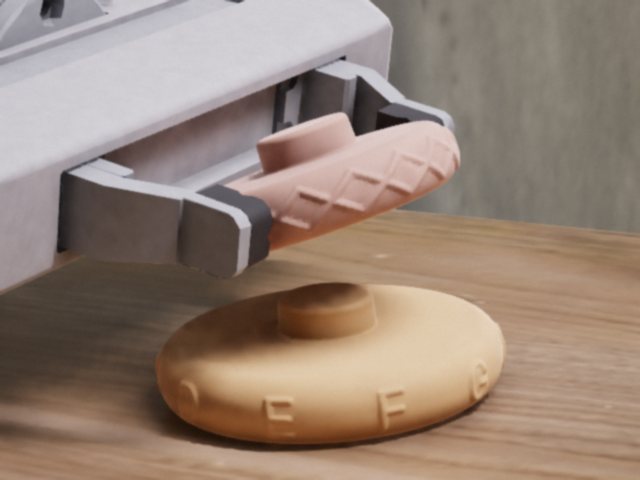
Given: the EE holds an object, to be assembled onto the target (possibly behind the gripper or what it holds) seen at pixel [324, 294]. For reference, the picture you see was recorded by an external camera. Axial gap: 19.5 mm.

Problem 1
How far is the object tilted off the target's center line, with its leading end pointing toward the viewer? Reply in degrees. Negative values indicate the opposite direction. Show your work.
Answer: If it were straight, the object would be seen about 75° from end-on
It's seen about 84° from end-on
Its tail end leans 84 - 75 = 9° away from the viewer, so its leading end points toward the viewer
Final answer: 9

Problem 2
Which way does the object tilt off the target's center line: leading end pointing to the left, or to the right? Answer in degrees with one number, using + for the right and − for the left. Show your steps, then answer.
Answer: Leading end at [332, 219]
20 mm back along its center line: [307, 149]
If it were straight, that would be at [326, 146]
The difference has a component of 19.0 px to the left
At about 3.74 px/mm, that's 19.0 / 3.74 = 5.1 mm
Its tail end leans asin(5.1 / 20) = 15° that way, so its leading end points to the right
Final answer: 15

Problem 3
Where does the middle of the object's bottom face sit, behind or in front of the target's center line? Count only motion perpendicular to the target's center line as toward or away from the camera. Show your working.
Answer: Leading end at [332, 219], target at [324, 294]
Gap along the axis ≈ 19.5 mm
Pushed straight on, it lands at [337, 288]
Its miss has a component of 5.8 px away from the viewer
Scale that way ≈ 1.07 px/mm
Offset = 5.8 / 1.07 = 5.4 mm
Final answer: Behind

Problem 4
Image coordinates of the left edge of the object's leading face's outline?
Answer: [208, 261]

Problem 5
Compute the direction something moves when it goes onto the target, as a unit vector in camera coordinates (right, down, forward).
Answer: [0.07, 0.96, 0.27]

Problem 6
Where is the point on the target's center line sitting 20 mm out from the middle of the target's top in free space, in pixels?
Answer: [319, 223]

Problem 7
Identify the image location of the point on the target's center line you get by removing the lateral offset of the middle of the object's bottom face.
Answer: [319, 225]
